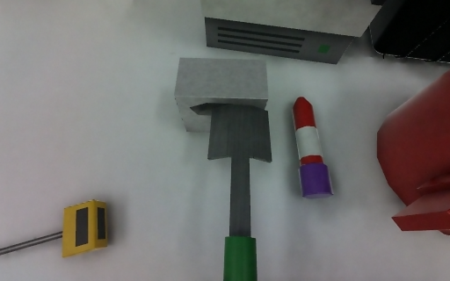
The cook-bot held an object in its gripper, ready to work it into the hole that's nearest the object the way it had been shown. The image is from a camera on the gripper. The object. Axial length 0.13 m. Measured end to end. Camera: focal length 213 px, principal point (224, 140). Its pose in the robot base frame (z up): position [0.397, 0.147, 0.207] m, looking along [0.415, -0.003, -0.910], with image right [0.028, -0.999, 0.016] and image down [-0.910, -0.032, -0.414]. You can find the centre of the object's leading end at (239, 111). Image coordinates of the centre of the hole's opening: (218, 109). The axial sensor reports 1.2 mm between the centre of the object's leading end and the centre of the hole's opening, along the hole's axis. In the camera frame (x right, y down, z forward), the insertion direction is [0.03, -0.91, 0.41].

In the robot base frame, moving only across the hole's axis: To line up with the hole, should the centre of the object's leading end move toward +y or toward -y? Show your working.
Move to the right ≈ -14.3 mm, along [0.00, -1.00, 0.02]
Move further from the camera ≈ 0.9 mm, along [0.00, -0.02, -1.00]
y: -14.3 × -1.0 + 0.9 × -0.02 = 14.3 mm
=> +y

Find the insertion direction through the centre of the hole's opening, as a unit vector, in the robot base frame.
[1.00, 0.00, 0.00]

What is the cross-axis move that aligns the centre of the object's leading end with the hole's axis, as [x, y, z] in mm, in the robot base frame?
[0.0, 14.3, -1.2]

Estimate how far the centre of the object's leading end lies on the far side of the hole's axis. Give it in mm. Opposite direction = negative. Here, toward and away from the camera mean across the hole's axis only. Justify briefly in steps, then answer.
Leading end at (239, 111), hole at (218, 109)
Gap along the axis ≈ 1.2 mm
Pushed straight in, it lands at (239, 109)
Its miss has a component of 0.7 px nearer to the camera
Scale that way ≈ 0.8 px/mm
Offset = 0.7 / 0.8 = 0.9 mm
=> -0.9

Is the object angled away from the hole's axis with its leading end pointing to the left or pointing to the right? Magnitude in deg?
right, 1 degree

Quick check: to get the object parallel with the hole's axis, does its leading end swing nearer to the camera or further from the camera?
nearer

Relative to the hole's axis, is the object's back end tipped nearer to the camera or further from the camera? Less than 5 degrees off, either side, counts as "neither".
nearer
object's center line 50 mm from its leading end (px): (239, 180)
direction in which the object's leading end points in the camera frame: [0.04, -0.85, 0.52]
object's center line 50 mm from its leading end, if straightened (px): (239, 184)
